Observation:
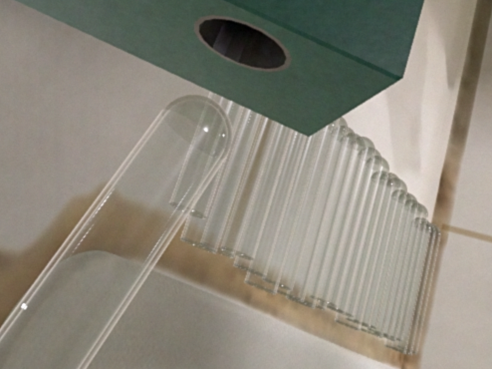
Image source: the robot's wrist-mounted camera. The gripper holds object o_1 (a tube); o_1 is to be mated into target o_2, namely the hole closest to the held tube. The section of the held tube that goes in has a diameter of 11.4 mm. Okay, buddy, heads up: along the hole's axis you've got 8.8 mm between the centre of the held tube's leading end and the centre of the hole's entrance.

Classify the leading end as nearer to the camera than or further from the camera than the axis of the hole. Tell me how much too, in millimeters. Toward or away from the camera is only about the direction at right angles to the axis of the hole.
Further, 4 mm
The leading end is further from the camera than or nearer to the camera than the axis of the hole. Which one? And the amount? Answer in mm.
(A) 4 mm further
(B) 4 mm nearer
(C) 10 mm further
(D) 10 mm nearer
A
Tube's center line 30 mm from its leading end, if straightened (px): [128, 312]
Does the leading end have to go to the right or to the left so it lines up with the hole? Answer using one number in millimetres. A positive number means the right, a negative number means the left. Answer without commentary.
0
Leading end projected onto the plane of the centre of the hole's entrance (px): [236, 52]
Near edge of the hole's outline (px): [249, 25]
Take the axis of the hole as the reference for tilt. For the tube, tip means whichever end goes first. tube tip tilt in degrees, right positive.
12
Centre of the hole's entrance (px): [241, 44]
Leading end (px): [215, 103]
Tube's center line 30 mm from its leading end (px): [86, 286]
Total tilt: 12°
